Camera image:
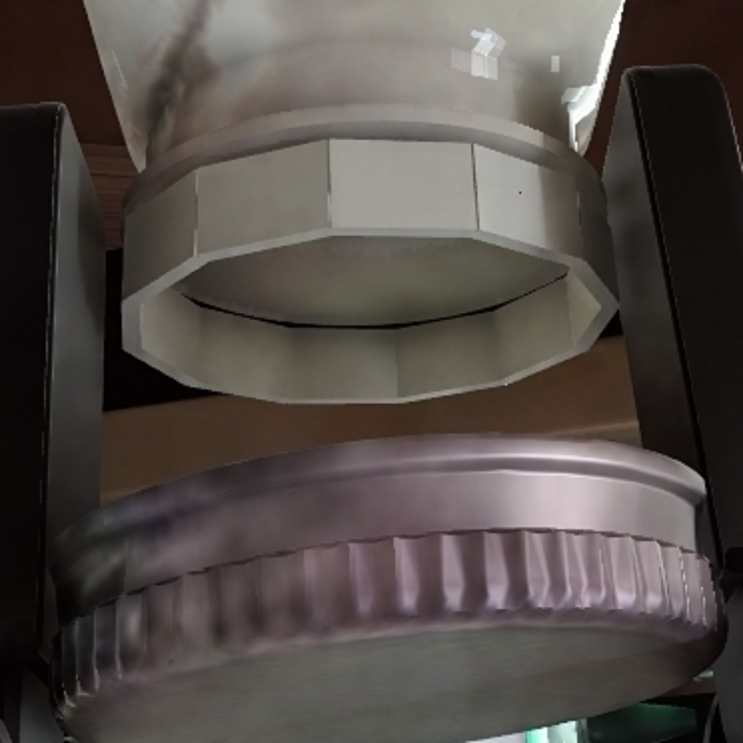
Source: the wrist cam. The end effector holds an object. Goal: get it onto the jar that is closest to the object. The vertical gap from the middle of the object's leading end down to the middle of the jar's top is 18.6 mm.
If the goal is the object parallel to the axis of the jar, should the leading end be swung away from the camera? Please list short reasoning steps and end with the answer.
If it were straight, the object would be seen about 77° from end-on
It's seen about 75° from end-on
Its rear end leans 77 - 75 = 2° towards the camera, so its leading end points away from the camera
=> No

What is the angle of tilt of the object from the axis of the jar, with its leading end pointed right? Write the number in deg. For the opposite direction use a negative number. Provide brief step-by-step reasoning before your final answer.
Leading end at [382, 542]
10 mm back along its center line: [397, 699]
If it were straight, that would be at [388, 700]
The difference has a component of 8.8 px right
At about 15.75 px/mm, that's 8.8 / 15.75 = 0.6 mm
Its rear end leans asin(0.6 / 10) = 3° that way, so its leading end points left
=> -3

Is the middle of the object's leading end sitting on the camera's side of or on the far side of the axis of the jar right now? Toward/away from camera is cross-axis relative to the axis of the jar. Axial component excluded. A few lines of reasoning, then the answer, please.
Leading end at [382, 542], jar at [370, 327]
Gap along the axis ≈ 18.6 mm
Pushed straight on, it lands at [372, 283]
Its miss has a component of 43.7 px towards the camera
Scale that way ≈ 4.89 px/mm
Offset = 43.7 / 4.89 = 8.9 mm
=> Camera's side

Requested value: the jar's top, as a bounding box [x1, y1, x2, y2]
[119, 226, 615, 404]

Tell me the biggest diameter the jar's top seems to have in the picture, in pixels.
496

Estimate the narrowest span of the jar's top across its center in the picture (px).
178

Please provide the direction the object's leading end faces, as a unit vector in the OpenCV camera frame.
[-0.12, -0.86, 0.49]

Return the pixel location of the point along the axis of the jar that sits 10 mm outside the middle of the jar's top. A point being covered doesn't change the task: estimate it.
[375, 454]

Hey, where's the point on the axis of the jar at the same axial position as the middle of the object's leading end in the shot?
[379, 571]
